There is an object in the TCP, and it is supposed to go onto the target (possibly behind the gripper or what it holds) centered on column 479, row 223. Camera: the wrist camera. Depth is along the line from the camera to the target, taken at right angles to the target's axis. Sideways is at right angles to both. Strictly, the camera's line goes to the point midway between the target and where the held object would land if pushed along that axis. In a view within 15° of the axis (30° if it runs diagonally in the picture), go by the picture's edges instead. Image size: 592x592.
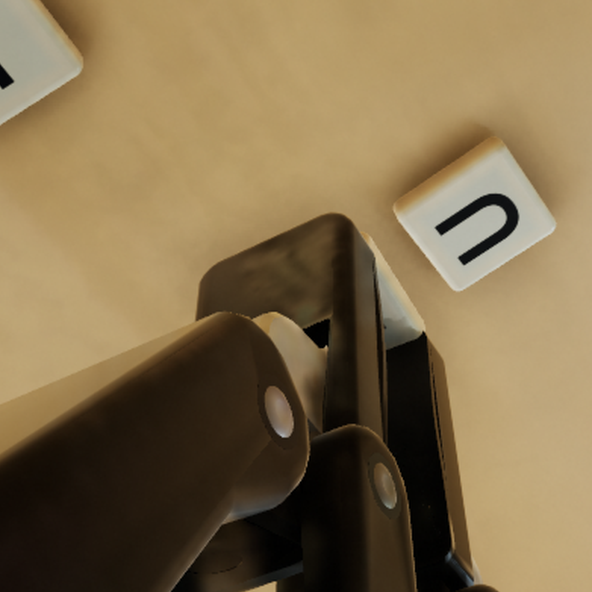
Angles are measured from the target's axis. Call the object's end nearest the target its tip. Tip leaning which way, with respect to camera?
Toward the camera.
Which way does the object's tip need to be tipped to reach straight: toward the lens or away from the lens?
Away from the lens, by 2°.
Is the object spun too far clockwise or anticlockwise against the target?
clockwise
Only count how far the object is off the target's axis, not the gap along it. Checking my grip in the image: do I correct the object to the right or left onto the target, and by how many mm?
Right, 22.8 mm
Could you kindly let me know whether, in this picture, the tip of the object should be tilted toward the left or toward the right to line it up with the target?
The tip should be tilted toward the left.
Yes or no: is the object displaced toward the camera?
Yes
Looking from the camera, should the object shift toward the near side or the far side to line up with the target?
Far side
